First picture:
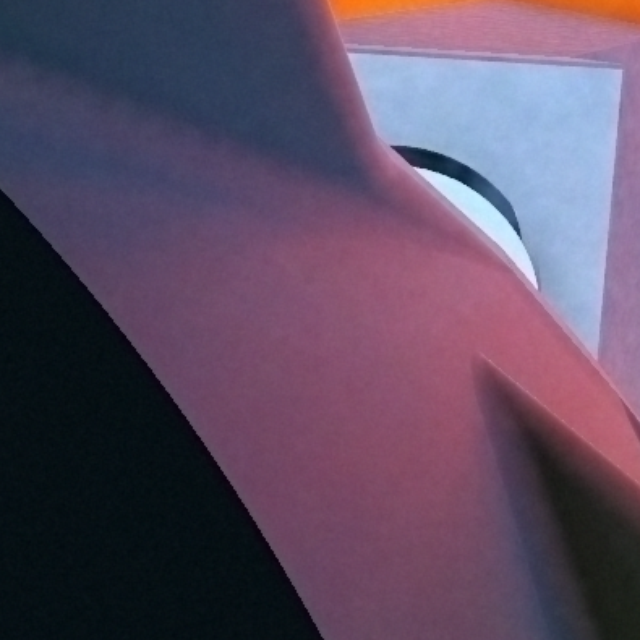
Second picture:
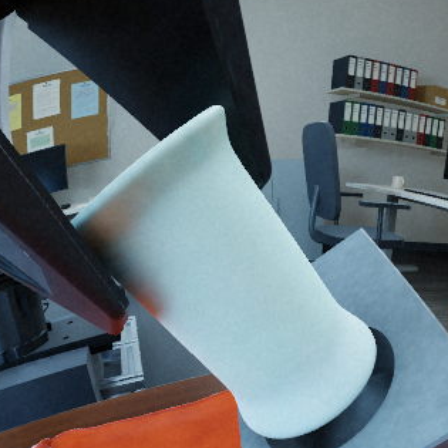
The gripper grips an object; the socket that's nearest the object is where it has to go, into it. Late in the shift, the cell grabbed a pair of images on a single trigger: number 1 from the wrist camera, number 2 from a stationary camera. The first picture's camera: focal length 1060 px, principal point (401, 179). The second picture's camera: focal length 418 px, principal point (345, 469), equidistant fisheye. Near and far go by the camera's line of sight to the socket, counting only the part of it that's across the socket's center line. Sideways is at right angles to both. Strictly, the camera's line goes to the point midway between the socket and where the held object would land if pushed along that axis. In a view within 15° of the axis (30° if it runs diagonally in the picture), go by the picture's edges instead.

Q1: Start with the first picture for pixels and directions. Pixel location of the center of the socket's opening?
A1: (391, 294)
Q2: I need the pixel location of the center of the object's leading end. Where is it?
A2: (394, 307)
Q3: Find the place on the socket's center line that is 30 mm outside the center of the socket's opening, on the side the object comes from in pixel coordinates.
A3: (383, 386)
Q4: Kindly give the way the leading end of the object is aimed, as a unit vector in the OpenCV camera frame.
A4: [0.12, -0.12, 0.98]
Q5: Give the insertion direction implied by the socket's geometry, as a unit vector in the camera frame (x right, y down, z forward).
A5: [0.01, -0.13, 0.99]
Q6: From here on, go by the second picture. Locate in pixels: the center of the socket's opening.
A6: (322, 387)
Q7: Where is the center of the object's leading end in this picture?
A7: (307, 375)
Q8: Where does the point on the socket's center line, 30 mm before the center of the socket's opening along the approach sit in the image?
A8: (213, 288)
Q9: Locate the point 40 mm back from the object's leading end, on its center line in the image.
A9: (168, 211)
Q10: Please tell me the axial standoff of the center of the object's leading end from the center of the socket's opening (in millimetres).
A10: 4.5 mm
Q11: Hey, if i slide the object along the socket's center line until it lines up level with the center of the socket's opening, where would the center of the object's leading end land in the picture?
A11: (320, 387)
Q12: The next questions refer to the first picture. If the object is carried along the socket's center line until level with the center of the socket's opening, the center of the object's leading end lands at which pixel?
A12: (395, 296)
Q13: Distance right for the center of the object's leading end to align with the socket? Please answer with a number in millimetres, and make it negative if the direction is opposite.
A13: -0.5
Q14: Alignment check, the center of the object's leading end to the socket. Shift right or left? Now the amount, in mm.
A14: left, 0.5 mm
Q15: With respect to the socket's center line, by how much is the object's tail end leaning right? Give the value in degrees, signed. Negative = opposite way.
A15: -7
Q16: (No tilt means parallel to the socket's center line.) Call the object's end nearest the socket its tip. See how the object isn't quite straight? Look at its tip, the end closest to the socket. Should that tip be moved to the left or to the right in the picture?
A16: Left
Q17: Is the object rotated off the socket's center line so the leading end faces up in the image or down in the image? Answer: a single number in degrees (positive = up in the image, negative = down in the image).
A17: -1
